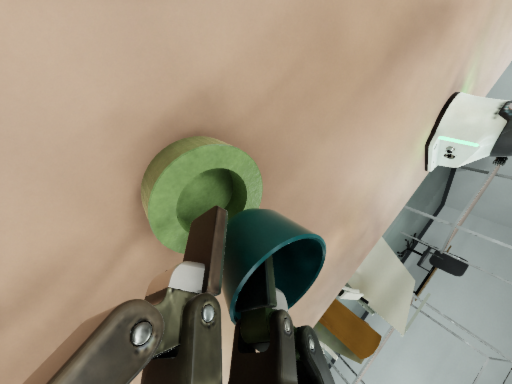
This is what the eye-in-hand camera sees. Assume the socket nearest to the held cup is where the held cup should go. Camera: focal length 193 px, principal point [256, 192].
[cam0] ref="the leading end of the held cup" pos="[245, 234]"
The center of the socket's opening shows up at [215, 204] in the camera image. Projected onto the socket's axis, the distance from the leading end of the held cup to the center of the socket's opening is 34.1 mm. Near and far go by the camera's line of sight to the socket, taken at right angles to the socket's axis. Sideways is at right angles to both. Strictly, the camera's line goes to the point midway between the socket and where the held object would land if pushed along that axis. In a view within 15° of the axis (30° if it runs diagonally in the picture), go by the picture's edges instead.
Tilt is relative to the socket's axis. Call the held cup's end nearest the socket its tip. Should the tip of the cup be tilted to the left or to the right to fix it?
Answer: The tip should be tilted to the left.

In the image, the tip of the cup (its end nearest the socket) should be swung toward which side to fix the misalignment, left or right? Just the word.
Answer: left

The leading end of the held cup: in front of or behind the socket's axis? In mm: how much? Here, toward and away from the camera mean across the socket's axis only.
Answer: Behind, 12.7 mm

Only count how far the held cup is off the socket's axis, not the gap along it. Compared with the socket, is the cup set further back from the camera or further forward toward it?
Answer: Further back

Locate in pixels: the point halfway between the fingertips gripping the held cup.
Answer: [233, 227]

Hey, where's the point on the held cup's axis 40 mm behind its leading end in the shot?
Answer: [279, 277]

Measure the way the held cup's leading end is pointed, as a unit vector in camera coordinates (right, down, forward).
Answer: [-0.52, -0.43, 0.74]

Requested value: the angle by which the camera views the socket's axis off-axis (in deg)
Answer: 37°

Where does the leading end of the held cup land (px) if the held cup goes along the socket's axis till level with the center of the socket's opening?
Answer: [223, 212]
